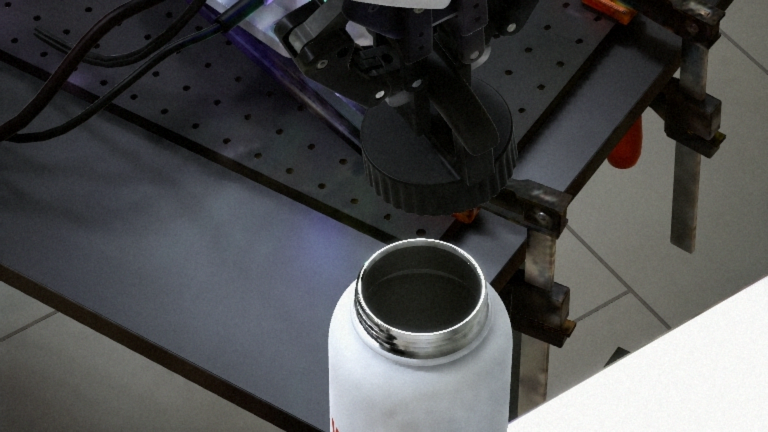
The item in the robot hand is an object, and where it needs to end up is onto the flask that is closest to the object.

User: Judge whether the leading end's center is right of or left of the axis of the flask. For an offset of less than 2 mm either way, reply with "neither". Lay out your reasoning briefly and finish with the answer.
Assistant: Leading end at [440, 159], flask at [421, 286]
Gap along the axis ≈ 102.1 mm
Pushed straight on, it lands at [436, 305]
Its miss has a component of 15.8 px right
Scale that way ≈ 2.1 px/mm
Offset = 15.8 / 2.1 = 7.5 mm
=> right
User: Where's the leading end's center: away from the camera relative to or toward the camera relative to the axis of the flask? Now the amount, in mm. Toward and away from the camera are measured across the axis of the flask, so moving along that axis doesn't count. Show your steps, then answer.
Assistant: Leading end at [440, 159], flask at [421, 286]
Gap along the axis ≈ 102.1 mm
Pushed straight on, it lands at [436, 305]
Its miss has a component of 18.9 px toward the camera
Scale that way ≈ 1.6 px/mm
Offset = 18.9 / 1.6 = 11.8 mm
=> 11.8 mm toward
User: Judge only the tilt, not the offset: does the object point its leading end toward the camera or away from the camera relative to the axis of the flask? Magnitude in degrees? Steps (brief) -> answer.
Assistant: If it were straight, the object would be seen about 43° from end-on
It's seen about 41° from end-on
Its top leans 43 - 41 = 2° toward the camera, so its leading end points away from the camera
=> 2 degrees away
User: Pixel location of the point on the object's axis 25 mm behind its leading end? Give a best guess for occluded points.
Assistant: [436, 122]
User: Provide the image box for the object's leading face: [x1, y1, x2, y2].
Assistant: [364, 102, 517, 218]
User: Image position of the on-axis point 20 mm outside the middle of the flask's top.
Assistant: [422, 258]
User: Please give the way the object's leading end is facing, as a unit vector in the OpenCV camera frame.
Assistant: [0.09, 0.64, 0.77]
